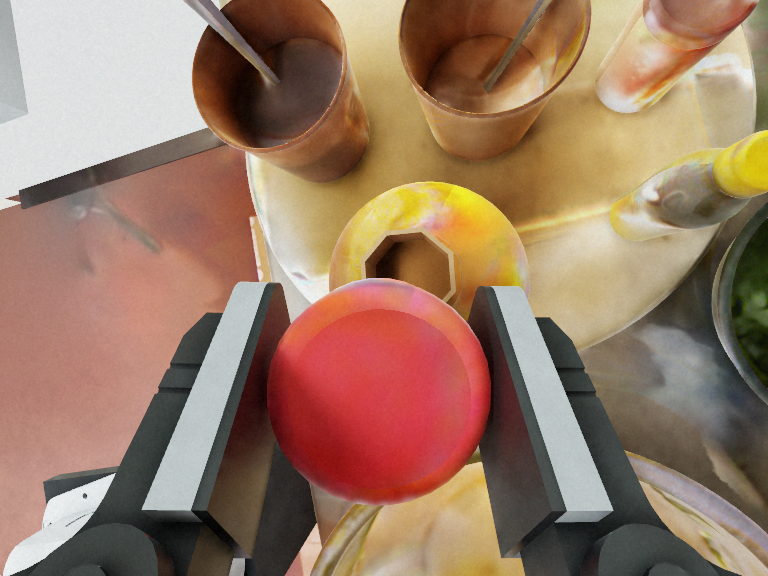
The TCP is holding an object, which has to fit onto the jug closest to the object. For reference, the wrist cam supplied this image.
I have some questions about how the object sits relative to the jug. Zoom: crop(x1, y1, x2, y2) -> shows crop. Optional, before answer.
crop(180, 150, 520, 490)
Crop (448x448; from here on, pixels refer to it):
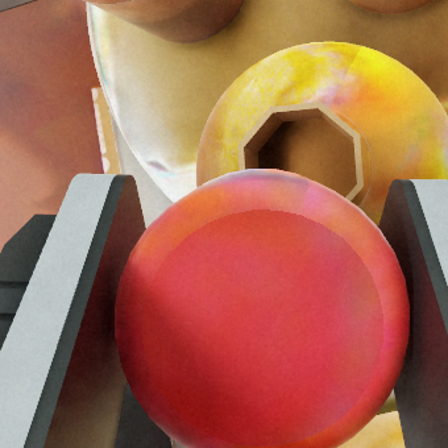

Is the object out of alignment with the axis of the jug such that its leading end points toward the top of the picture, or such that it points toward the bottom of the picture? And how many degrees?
Up, 4.1°

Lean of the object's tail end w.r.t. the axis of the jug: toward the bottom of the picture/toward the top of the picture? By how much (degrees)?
Down, 4.1°

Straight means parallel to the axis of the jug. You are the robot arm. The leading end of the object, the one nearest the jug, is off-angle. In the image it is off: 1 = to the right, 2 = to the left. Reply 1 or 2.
2

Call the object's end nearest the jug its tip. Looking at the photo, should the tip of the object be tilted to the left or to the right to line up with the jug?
To the right.

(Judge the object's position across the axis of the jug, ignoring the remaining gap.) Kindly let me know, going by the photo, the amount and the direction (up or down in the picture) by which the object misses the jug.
Down, 20 mm

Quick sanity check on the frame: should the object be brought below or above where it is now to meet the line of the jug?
Above

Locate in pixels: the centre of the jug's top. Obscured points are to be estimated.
x=299, y=165

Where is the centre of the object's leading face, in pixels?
x=261, y=280

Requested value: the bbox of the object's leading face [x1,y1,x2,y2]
[148, 168, 373, 389]

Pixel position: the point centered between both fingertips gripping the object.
x=262, y=251

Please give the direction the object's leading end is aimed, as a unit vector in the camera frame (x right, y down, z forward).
[-0.03, -0.06, 1.00]

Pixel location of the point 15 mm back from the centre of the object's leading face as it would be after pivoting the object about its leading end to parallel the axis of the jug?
x=237, y=301

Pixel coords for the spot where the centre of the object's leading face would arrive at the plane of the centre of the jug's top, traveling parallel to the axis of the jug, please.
x=292, y=252
